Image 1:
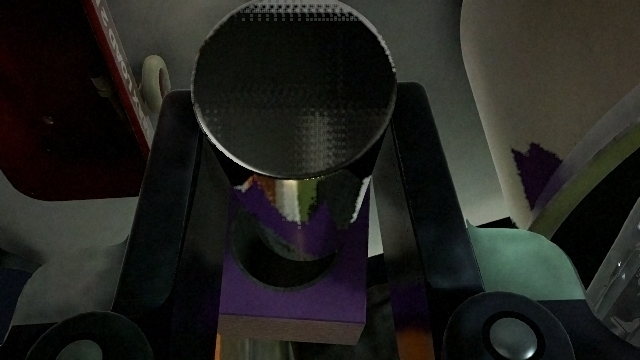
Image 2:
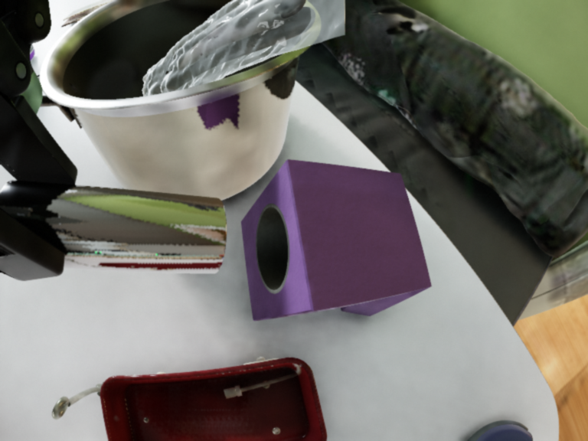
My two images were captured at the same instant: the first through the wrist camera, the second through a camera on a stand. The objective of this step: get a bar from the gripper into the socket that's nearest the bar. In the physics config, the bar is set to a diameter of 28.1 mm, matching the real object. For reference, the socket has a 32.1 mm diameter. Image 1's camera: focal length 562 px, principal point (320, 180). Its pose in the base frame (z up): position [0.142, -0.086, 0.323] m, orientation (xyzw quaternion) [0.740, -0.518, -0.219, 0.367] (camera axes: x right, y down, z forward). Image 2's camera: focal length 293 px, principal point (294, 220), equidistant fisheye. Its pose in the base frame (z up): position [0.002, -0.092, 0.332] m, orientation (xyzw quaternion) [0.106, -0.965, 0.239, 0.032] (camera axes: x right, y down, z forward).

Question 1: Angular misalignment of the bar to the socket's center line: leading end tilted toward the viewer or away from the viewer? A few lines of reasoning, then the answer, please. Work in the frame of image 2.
Leading end at (215, 235)
50 mm back along its center line: (79, 227)
If it were straight, that would be at (82, 236)
The difference has a component of 3.6 px toward the viewer
At about 0.72 px/mm, that's 3.6 / 0.72 = 5.0 mm
Its tail end leans asin(5.0 / 50) = 6° that way, so its leading end points away from the viewer
Answer: Away
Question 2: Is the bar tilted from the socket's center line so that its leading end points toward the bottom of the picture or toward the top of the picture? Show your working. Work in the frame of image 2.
Leading end at (215, 235)
50 mm back along its center line: (79, 227)
If it were straight, that would be at (82, 236)
The difference has a component of 8.5 px toward the top of the picture
At about 2.91 px/mm, that's 8.5 / 2.91 = 2.9 mm
Its tail end leans asin(2.9 / 50) = 3° that way, so its leading end points toward the bottom of the picture
Answer: Down
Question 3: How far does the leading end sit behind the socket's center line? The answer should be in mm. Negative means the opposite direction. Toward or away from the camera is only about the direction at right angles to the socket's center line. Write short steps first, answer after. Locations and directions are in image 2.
Image 2: leading end at (215, 235), socket at (270, 248)
Image 1: leading end at (304, 209), socket at (286, 234)
Let g be the gap along the axis, d the offset away from image 2's camera, and s the offset downward in image 2
s ≈ -5.4 mm
In image 2 it looks 20.5 mm out along the axis: 0.93 g + 0.37 d + 0.01 s = 20.5
In image 1 it looks 5.6 mm out along the axis: 0.3 g + 0.79 d + 0.53 s = 5.6
Solving: g = 21.0 mm, d = 2.7 mm
Answer: 2.7
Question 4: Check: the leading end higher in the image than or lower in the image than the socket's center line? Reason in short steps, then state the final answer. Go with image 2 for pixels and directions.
Leading end at (215, 235), socket at (270, 248)
Gap along the axis ≈ 20.9 mm
Pushed straight in, it lands at (267, 234)
Its miss has a component of 13.8 px toward the top of the picture
Scale that way ≈ 2.56 px/mm
Offset = 13.8 / 2.56 = 5.4 mm
Answer: Higher
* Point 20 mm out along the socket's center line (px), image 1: (281, 213)
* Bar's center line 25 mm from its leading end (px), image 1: (302, 184)
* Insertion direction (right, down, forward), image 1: [0.01, 0.38, 0.92]
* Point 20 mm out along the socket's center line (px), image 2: (219, 250)
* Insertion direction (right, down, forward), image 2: [0.90, 0.00, 0.44]
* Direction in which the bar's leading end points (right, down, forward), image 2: [0.85, 0.07, 0.53]
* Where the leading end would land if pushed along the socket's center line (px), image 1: (306, 232)
